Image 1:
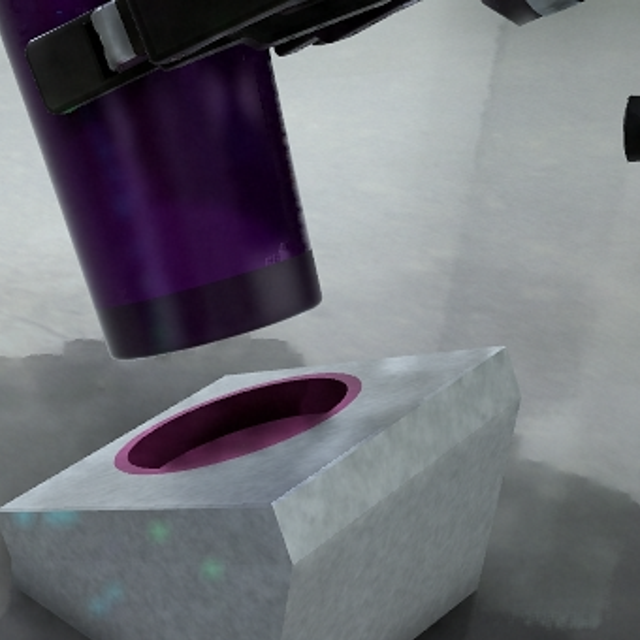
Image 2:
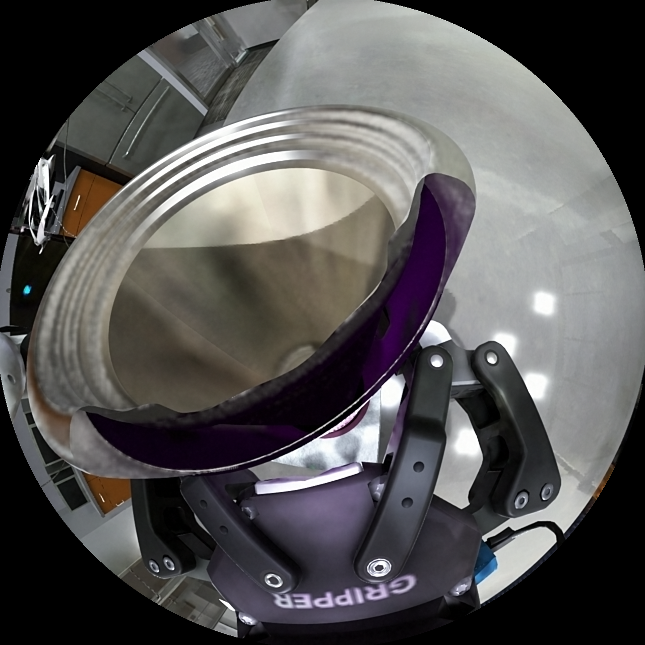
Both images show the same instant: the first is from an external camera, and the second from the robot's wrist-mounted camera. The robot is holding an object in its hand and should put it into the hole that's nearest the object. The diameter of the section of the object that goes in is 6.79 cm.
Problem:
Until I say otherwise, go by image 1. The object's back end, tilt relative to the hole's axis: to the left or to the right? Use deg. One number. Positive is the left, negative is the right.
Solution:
-3

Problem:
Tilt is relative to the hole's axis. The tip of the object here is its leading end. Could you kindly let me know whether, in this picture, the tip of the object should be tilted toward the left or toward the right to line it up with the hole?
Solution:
The tip should be tilted toward the right.

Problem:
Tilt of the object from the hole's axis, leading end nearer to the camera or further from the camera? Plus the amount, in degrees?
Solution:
Nearer, 6 degrees

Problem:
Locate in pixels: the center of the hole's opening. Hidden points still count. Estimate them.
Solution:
[236, 421]

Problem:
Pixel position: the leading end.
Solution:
[216, 331]

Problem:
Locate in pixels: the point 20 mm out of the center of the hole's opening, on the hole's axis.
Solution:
[215, 361]

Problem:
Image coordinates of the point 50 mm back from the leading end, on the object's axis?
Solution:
[173, 173]

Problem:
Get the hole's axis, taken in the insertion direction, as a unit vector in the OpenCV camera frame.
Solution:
[0.33, 0.93, 0.16]

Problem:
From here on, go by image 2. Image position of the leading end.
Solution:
[318, 389]

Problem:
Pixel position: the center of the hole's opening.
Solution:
[324, 393]

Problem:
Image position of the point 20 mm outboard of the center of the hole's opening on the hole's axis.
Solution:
[318, 388]

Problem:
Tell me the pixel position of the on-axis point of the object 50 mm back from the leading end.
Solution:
[304, 370]

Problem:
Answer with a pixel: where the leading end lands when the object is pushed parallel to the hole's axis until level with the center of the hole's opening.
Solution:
[327, 395]

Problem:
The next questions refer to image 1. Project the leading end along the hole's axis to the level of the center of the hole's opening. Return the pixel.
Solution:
[245, 417]
